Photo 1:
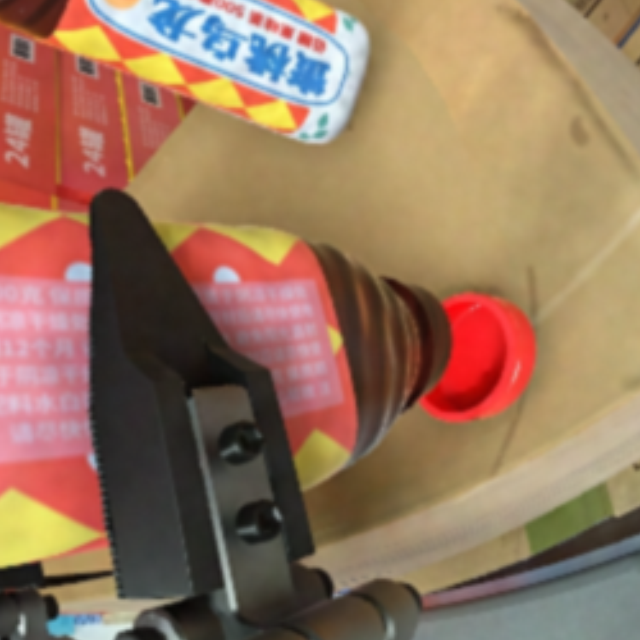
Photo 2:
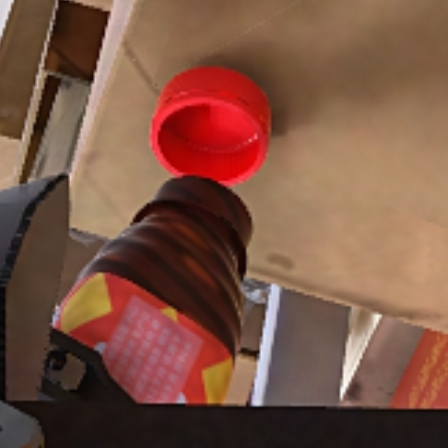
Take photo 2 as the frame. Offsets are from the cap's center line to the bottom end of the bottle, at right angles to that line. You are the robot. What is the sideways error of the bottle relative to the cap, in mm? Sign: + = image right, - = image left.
+2 mm

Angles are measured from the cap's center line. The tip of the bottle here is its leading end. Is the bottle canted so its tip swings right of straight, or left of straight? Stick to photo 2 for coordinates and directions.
Right

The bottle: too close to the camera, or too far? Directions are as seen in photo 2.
Too far

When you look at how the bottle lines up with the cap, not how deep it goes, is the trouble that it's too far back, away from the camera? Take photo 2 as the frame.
Yes

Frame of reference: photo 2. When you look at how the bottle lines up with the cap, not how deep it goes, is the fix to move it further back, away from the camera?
No
